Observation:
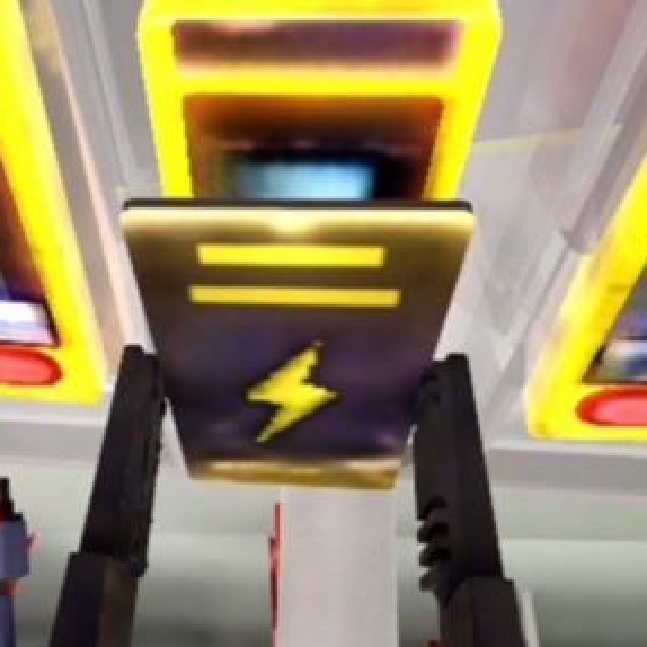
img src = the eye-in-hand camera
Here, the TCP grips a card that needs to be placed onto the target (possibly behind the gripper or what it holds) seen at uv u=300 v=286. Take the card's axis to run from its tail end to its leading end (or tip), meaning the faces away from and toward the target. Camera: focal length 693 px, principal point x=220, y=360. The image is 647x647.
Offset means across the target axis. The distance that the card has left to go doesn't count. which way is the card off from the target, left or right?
left

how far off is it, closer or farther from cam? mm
closer, 14.1 mm

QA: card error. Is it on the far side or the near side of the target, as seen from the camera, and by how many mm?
Near side, 14.1 mm
